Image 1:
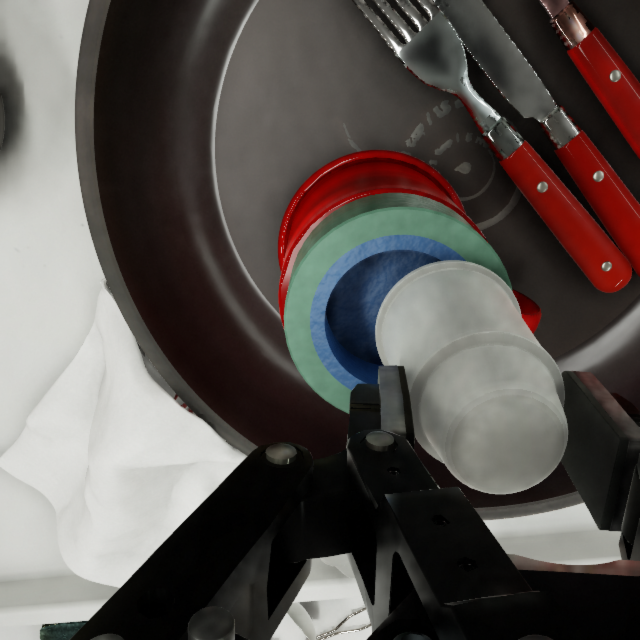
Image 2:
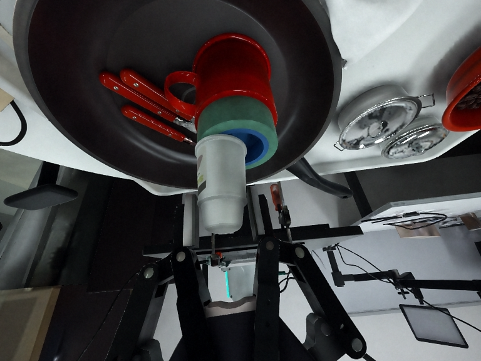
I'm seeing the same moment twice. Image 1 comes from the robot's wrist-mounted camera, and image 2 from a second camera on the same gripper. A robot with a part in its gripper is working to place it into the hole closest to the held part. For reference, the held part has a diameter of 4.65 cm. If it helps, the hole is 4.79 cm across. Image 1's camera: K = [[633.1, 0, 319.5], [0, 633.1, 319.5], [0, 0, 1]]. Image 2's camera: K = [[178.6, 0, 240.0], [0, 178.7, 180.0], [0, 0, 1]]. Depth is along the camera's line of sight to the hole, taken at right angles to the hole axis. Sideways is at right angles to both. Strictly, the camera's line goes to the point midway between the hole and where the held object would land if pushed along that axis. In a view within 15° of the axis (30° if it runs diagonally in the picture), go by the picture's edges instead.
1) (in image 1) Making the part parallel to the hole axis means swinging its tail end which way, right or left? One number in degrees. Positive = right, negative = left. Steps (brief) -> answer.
Leading end at (447, 329)
50 mm back along its center line: (484, 402)
If it were straight, that would be at (482, 402)
The difference has a component of 2.7 px right
At about 4.12 px/mm, that's 2.7 / 4.12 = 0.7 mm
Its tail end leans asin(0.7 / 50) = 1° that way, so its leading end points left
Final answer: -1
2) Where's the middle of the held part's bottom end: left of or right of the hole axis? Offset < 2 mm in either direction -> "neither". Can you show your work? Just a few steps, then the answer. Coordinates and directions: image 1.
Leading end at (447, 329), hole at (398, 322)
Gap along the axis ≈ 1.1 mm
Pushed straight in, it lands at (446, 328)
Its miss has a component of 42.4 px right
Scale that way ≈ 3.13 px/mm
Offset = 42.4 / 3.13 = 13.5 mm
Final answer: Right
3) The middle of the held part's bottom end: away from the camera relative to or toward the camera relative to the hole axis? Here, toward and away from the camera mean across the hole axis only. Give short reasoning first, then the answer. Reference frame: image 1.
Image 1: leading end at (447, 329), hole at (398, 322)
Image 2: leading end at (221, 151), hole at (238, 150)
Let g be the gap along the axis, d the offset away from image 1's camera, and s the offset to the right in image 1
s ≈ 13.6 mm
In image 1 it looks 6.6 mm out along the axis: 0.36 g + 0.93 d - 0.08 s = 6.6
In image 2 it looks -0.9 mm out along the axis: 0.8 g - 0.56 d + 0.2 s = -0.9
Solving: g = 1.0 mm, d = 7.9 mm
Final answer: Away
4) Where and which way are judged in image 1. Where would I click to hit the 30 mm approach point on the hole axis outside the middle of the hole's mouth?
(409, 359)
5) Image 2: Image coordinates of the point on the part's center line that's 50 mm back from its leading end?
(222, 203)
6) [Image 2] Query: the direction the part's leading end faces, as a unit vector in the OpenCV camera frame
[-0.07, -0.89, 0.46]
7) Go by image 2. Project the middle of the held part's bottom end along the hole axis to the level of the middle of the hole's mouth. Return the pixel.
(221, 150)
